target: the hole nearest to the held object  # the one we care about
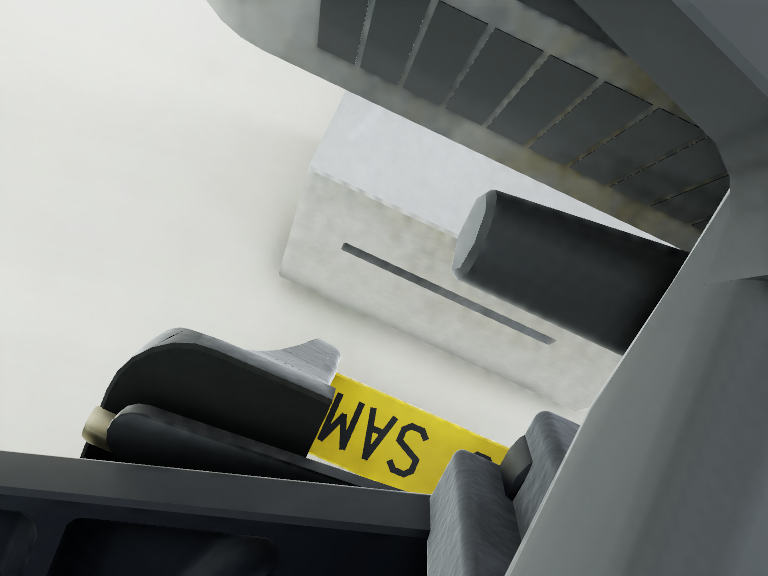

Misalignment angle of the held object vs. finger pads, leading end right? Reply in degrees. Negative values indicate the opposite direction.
-1

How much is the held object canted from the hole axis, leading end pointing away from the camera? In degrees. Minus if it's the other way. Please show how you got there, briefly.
If it were straight, the held object would be seen about 78° from end-on
It's seen about 94° from end-on
Its back end leans 94 - 78 = 16° farther from the camera, so its leading end points closer to the camera
=> -16

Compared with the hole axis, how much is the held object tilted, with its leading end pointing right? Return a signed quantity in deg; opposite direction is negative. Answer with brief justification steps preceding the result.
Leading end at (439, 417)
10 mm back along its center line: (420, 462)
If it were straight, that would be at (422, 463)
The difference has a component of 2.1 px left
At about 4.95 px/mm, that's 2.1 / 4.95 = 0.4 mm
Its back end leans asin(0.4 / 10) = 2° that way, so its leading end points right
=> 2
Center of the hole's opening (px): (448, 294)
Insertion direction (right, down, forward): [0.37, -0.87, 0.33]
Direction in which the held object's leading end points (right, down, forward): [0.40, -0.91, 0.05]
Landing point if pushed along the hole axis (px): (481, 306)
